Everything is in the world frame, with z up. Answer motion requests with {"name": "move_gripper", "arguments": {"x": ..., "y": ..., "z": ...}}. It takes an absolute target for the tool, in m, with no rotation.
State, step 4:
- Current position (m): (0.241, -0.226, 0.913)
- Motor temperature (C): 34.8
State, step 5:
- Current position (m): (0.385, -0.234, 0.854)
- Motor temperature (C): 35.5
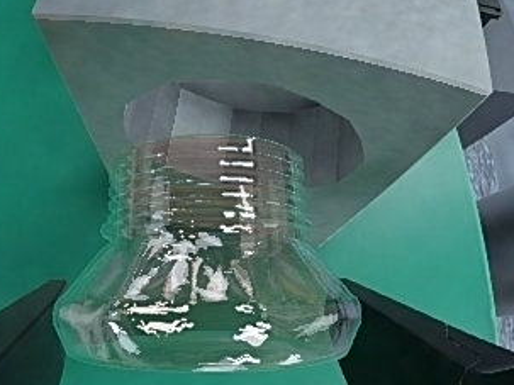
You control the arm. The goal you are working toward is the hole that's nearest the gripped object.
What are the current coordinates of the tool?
(0.385, -0.234, 0.854)

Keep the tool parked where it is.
{"name": "move_gripper", "arguments": {"x": 0.385, "y": -0.234, "z": 0.854}}

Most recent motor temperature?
35.5 C
